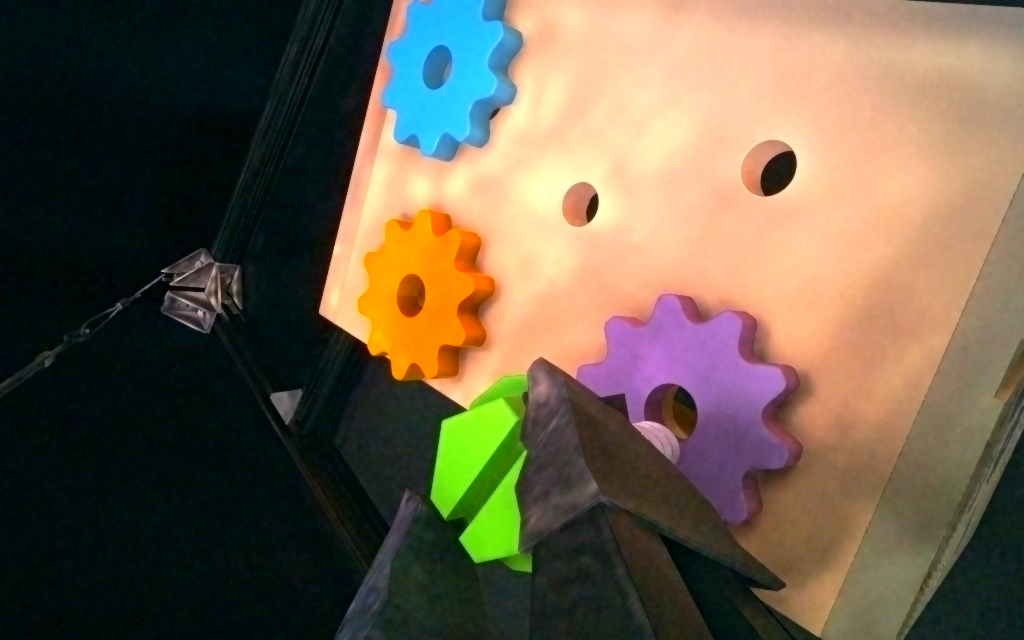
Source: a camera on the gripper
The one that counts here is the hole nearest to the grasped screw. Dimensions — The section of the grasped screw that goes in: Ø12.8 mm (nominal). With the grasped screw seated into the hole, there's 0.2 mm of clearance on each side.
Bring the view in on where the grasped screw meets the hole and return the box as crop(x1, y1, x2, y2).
crop(590, 360, 790, 560)
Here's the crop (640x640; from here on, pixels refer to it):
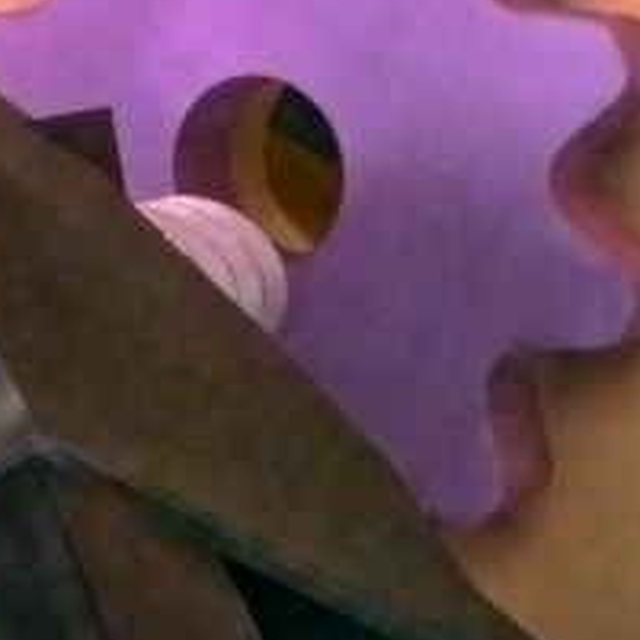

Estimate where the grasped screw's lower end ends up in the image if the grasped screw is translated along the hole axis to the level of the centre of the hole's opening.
[225, 274]

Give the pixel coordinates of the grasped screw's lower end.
[220, 275]

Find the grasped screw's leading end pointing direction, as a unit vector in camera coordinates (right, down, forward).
[0.62, 0.04, 0.79]

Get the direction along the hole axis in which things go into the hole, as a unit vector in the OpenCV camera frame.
[0.66, 0.03, 0.75]

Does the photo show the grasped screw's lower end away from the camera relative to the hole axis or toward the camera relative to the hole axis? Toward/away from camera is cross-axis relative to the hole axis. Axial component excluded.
Away

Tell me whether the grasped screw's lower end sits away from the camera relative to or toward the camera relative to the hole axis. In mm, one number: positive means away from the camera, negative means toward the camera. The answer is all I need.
4.0

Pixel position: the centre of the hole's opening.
[254, 170]

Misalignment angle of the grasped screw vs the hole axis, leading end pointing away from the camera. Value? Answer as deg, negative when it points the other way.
3

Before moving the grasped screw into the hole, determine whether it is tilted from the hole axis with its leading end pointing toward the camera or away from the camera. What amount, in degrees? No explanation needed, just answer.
3 degrees away

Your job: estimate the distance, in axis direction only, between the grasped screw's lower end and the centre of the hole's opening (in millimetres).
0.8

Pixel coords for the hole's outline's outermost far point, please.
[173, 186]
